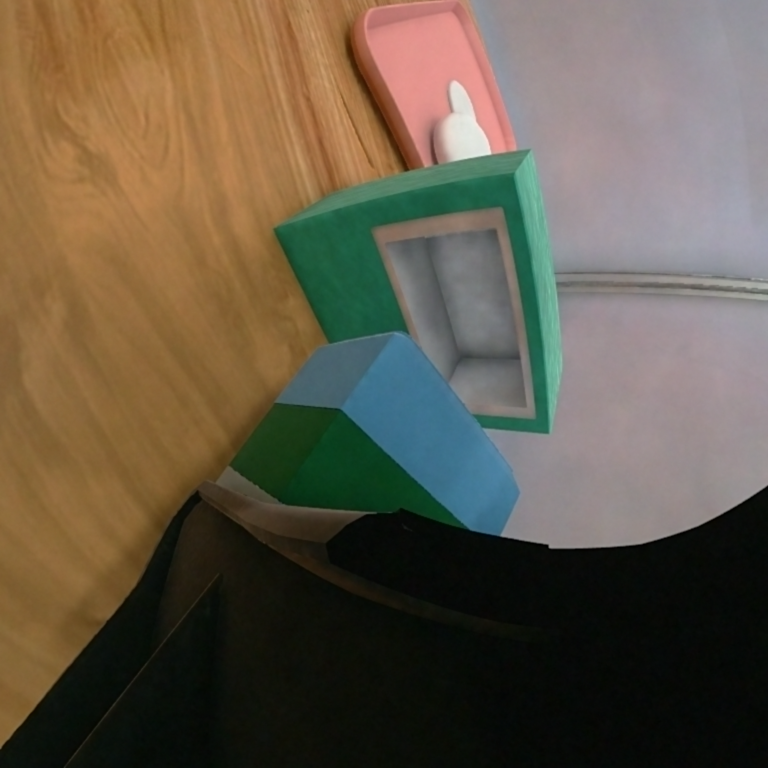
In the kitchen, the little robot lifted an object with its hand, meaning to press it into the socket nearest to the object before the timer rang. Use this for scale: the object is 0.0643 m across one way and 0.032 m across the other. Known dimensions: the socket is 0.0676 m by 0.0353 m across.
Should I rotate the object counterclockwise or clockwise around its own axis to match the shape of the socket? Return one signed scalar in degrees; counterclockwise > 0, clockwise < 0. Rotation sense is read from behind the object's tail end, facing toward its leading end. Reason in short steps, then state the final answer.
Across its leading end, its midline runs from (367, 333) to (482, 468)
Matched to the socket, that would run from (392, 332) to (461, 463)
So it's rolled about 16° counterclockwise
Answer: -16

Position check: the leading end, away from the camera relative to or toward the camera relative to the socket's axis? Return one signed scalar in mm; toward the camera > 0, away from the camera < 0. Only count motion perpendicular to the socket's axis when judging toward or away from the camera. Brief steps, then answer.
Leading end at (434, 411), socket at (464, 330)
Gap along the axis ≈ 32.6 mm
Pushed straight in, it lands at (467, 341)
Its miss has a component of 7.5 px away from the camera
Scale that way ≈ 2.31 px/mm
Offset = 7.5 / 2.31 = 3.2 mm
Answer: -3.2

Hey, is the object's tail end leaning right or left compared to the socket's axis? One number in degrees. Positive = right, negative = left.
-4

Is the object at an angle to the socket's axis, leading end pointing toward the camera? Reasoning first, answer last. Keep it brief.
If it were straight, the object would be seen about 52° from end-on
It's seen about 65° from end-on
Its tail end leans 65 - 52 = 13° away from the camera, so its leading end points toward the camera
Answer: yes
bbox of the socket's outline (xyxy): [384, 227, 527, 407]
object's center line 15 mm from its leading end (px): (407, 456)
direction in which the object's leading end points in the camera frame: [0.51, -0.75, 0.41]
